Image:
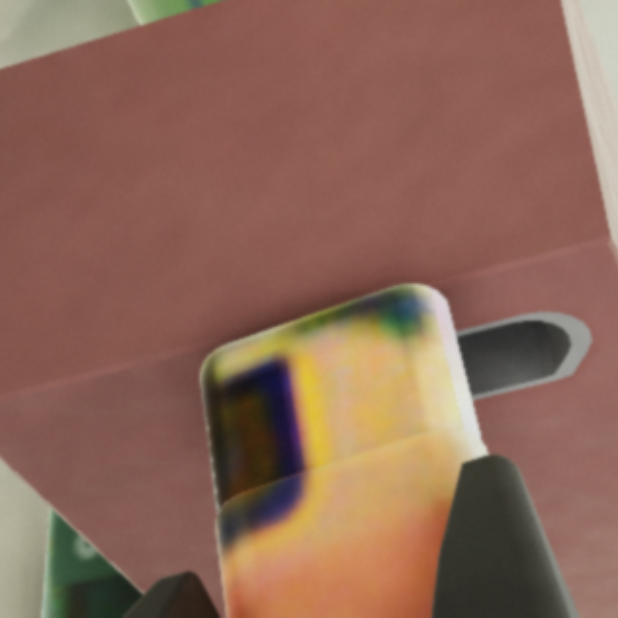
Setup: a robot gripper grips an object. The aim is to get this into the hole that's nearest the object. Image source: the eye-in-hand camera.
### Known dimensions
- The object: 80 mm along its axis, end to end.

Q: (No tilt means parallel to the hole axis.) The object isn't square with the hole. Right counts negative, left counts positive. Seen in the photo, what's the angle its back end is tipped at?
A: -5°
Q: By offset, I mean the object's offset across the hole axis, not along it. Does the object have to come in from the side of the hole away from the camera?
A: No
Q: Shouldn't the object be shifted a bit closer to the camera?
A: No
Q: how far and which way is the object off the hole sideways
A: 10 mm left
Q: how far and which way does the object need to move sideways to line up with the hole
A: 10 mm right
